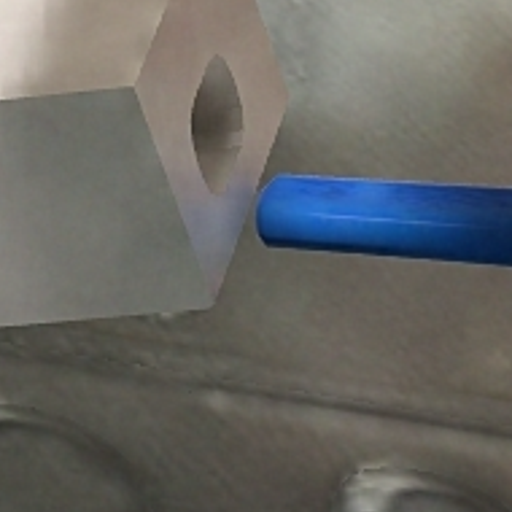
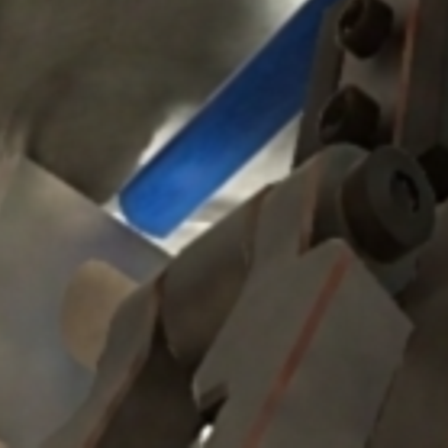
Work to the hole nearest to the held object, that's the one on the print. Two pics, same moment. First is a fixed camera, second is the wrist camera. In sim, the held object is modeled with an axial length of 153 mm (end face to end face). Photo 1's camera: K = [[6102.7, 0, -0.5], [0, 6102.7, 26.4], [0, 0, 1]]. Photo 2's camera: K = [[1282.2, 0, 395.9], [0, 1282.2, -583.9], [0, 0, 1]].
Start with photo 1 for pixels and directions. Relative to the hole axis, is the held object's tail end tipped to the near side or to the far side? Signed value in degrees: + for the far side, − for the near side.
7

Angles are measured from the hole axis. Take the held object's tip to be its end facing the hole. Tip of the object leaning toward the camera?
Yes

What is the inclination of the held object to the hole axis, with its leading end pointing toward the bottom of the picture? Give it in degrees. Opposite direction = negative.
-9

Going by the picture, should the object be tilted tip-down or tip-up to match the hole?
tip-down

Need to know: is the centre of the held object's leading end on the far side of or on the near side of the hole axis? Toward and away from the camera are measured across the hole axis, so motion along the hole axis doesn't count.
Far side

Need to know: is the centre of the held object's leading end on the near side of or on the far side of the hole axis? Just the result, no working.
Far side
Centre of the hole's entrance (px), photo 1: (217, 124)
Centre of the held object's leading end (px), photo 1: (260, 210)
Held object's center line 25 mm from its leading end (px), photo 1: (492, 224)
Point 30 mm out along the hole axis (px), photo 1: (489, 97)
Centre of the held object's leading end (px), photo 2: (138, 218)
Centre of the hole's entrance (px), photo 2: (114, 325)
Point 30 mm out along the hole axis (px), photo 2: (268, 222)
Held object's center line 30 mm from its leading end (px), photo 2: (286, 75)
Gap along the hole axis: 0.6 mm
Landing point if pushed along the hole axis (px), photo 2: (135, 220)
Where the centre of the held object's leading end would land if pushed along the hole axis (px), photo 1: (254, 211)

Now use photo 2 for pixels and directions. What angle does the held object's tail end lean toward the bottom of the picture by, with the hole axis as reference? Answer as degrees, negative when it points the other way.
-7

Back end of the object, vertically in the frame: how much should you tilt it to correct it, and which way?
7°, down

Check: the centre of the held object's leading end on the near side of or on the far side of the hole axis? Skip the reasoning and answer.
Far side

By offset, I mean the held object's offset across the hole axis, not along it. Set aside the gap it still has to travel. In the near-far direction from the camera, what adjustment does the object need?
Move it nearer the camera.
